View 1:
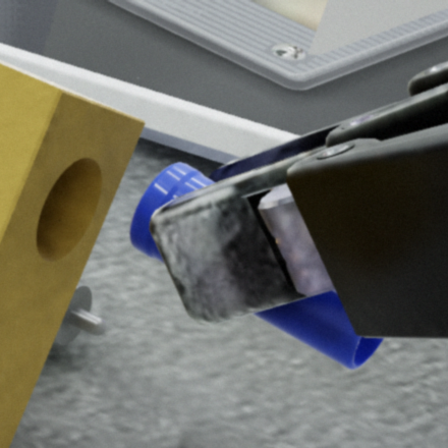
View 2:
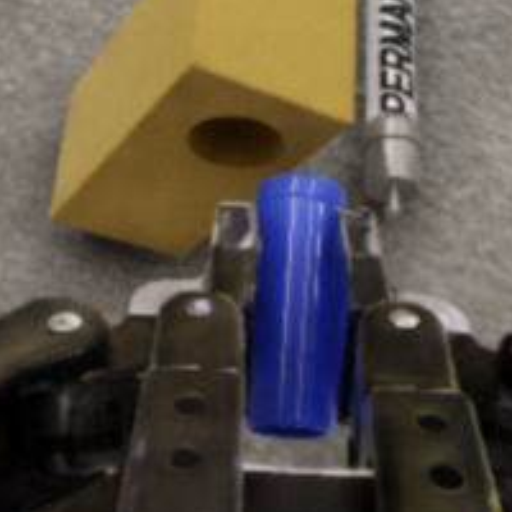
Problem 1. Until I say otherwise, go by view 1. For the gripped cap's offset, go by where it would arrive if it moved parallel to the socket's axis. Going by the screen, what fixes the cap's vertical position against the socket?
Bring it lower
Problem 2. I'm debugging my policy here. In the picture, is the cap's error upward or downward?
Upward
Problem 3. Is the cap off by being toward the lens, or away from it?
Away from the lens, 10.8 mm.
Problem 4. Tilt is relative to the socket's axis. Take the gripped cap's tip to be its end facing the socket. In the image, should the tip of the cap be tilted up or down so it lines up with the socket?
down
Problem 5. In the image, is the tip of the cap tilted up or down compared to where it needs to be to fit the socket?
up
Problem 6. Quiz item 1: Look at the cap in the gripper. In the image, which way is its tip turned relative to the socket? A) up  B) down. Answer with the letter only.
A
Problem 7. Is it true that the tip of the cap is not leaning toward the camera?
No
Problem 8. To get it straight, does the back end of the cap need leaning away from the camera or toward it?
Toward the camera
